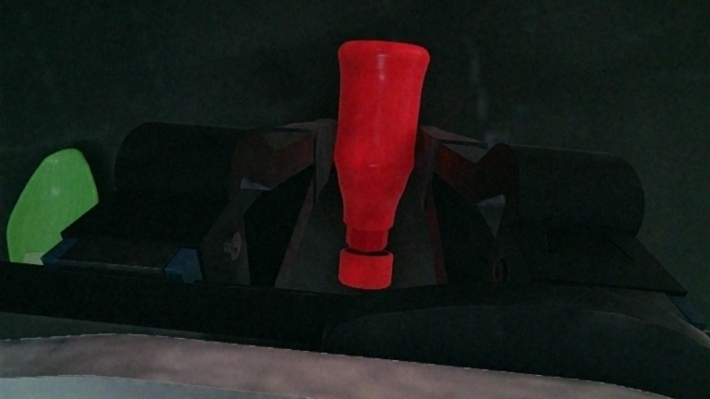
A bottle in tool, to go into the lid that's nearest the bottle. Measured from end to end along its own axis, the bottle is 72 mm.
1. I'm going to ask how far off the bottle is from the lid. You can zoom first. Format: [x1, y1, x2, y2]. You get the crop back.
[260, 80, 450, 270]
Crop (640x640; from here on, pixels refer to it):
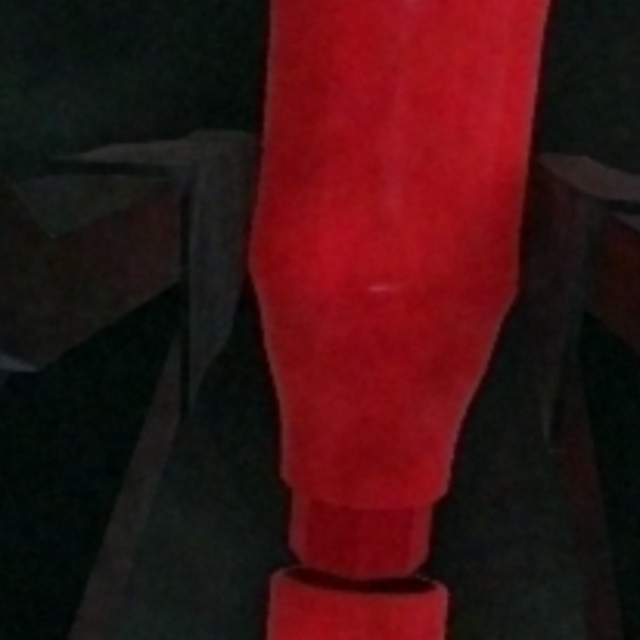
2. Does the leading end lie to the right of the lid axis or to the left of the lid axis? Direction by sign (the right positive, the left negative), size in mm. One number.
-0.5
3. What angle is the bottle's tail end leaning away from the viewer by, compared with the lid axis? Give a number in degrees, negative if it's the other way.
-15
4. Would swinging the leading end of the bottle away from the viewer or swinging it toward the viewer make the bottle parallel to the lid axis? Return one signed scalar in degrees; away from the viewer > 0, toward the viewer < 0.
-15
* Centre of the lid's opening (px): (360, 579)
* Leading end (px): (357, 552)
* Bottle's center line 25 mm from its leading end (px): (377, 340)
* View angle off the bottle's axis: 67°
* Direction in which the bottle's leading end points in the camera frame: [-0.08, 0.95, 0.29]
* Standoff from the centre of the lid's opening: 3.1 mm
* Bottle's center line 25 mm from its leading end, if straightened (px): (375, 334)
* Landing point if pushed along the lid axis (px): (355, 579)
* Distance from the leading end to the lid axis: 0.5 mm
